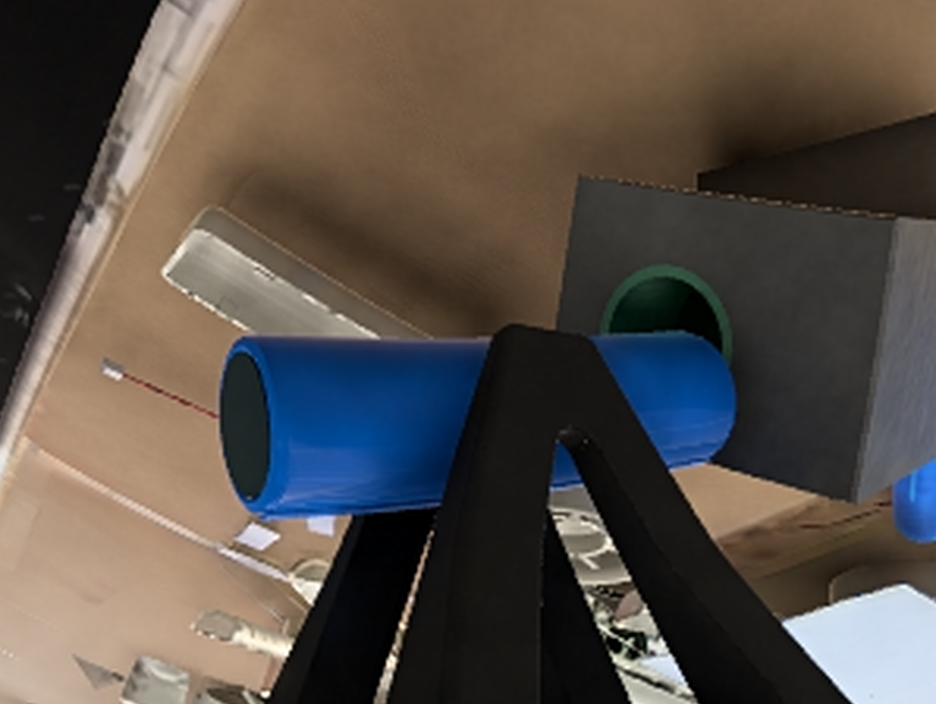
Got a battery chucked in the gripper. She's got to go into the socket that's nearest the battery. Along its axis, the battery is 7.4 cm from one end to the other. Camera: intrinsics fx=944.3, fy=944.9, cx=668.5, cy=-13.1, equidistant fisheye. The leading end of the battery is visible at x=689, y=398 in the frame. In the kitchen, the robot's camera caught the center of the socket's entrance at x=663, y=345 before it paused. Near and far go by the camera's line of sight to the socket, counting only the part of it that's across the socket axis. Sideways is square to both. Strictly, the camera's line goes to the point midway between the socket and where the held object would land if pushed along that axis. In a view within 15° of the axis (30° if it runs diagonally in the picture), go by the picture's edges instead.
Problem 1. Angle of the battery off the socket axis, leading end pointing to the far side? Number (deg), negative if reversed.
-11

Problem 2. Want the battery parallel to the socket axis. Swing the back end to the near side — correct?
yes

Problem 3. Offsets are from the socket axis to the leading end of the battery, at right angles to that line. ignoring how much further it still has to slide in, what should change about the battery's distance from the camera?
make it farther

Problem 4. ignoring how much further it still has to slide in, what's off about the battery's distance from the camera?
it's too close

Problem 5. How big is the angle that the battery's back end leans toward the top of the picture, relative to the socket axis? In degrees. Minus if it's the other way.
2

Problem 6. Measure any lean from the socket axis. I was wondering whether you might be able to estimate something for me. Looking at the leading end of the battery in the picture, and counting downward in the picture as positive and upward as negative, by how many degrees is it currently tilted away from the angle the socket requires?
+2°

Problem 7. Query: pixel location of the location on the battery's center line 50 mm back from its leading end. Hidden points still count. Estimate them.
x=418, y=423

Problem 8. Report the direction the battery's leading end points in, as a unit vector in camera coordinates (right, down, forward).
[0.72, 0.21, 0.67]

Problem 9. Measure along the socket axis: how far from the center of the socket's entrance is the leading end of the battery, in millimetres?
1.8 mm

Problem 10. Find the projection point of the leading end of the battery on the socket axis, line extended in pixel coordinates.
x=657, y=346

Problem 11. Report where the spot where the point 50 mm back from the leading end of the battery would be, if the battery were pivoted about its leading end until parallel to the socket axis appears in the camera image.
x=464, y=433

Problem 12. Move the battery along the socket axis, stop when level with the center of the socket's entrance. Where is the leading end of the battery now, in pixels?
x=695, y=397
